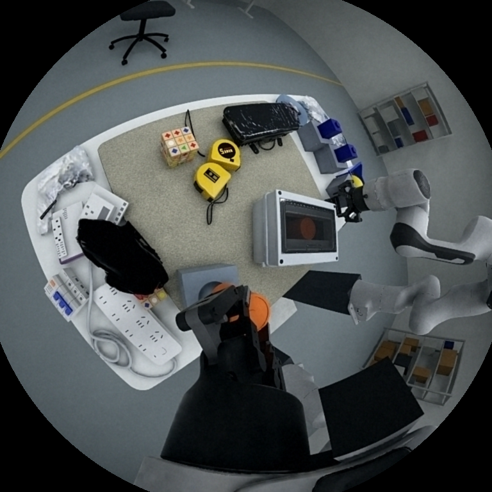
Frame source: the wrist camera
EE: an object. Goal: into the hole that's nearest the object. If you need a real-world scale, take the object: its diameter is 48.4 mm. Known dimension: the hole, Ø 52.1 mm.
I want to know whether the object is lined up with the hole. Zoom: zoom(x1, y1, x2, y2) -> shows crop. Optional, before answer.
zoom(180, 240, 280, 340)
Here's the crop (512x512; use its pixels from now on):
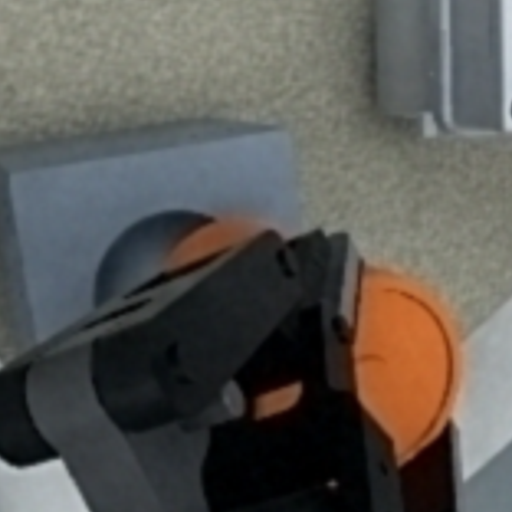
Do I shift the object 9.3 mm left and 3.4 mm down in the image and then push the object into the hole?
Yes. It's already straight, so go ahead.
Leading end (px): (235, 300)
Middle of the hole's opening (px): (176, 293)
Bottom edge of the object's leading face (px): (236, 378)
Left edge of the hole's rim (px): (93, 300)
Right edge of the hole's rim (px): (254, 286)
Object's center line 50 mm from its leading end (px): (307, 346)
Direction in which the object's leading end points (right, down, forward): [-0.44, 0.04, 0.90]
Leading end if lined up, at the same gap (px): (204, 314)
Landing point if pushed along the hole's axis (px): (204, 280)
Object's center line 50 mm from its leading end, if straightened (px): (311, 346)
